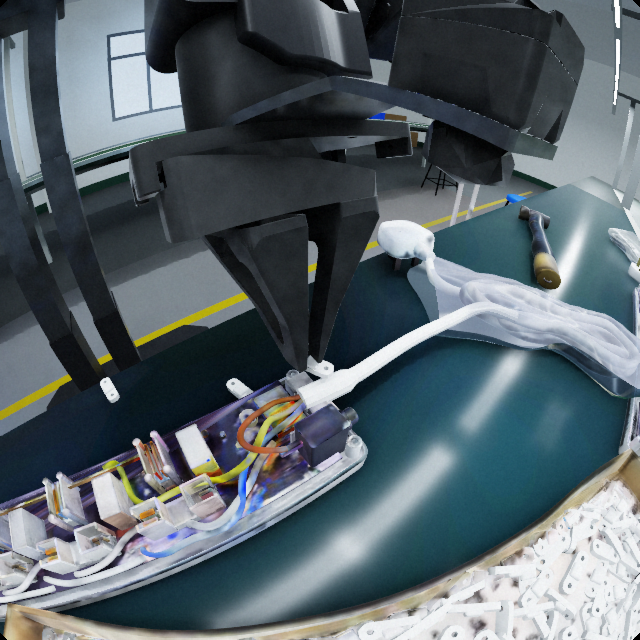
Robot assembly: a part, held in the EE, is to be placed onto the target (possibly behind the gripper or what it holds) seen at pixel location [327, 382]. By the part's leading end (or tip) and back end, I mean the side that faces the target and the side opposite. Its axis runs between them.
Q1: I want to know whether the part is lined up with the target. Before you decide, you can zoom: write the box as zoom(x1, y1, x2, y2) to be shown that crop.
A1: zoom(230, 300, 380, 450)
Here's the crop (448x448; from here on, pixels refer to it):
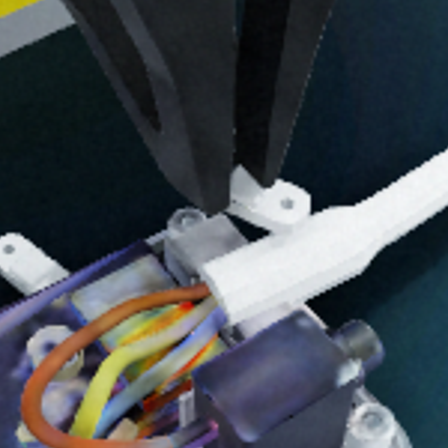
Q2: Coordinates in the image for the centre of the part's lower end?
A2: (247, 199)
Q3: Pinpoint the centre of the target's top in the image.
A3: (289, 245)
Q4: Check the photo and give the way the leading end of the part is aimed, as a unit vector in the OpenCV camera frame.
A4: [-0.04, 0.75, 0.66]
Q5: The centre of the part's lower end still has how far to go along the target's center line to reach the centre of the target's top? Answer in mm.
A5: 1.6 mm
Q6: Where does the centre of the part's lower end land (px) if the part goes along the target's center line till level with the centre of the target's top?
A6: (247, 205)
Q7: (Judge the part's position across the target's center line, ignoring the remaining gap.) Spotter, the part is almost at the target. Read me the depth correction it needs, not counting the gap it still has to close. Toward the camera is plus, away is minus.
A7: +7.8 mm
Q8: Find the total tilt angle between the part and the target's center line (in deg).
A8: 2
